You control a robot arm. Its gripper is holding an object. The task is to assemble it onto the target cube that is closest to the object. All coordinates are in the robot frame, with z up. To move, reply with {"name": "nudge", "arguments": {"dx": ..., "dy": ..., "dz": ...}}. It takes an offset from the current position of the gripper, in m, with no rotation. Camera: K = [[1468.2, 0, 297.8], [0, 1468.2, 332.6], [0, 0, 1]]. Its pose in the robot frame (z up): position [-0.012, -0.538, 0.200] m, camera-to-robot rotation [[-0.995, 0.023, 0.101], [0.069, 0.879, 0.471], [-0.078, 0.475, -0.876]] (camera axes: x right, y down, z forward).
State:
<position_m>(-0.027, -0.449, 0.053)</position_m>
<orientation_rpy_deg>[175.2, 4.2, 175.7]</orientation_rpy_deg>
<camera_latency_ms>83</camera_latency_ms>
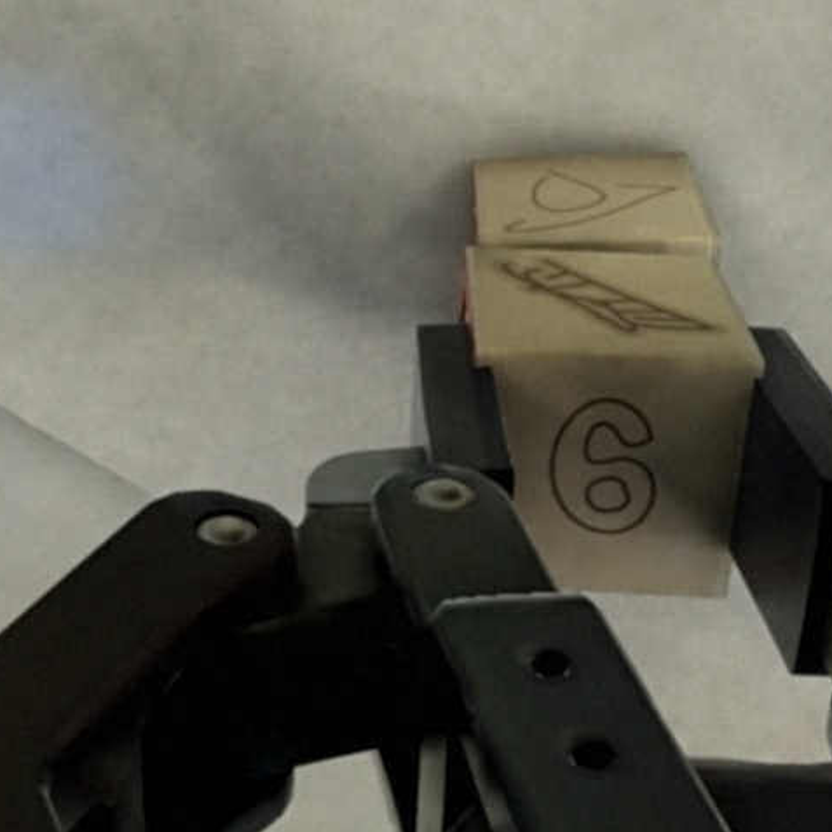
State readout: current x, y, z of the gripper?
(-0.027, -0.449, 0.053)
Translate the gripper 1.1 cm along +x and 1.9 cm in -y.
{"name": "nudge", "arguments": {"dx": 0.011, "dy": -0.019, "dz": 0.000}}
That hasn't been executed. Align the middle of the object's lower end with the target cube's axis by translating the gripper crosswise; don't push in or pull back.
{"name": "nudge", "arguments": {"dx": -0.003, "dy": 0.001, "dz": 0.000}}
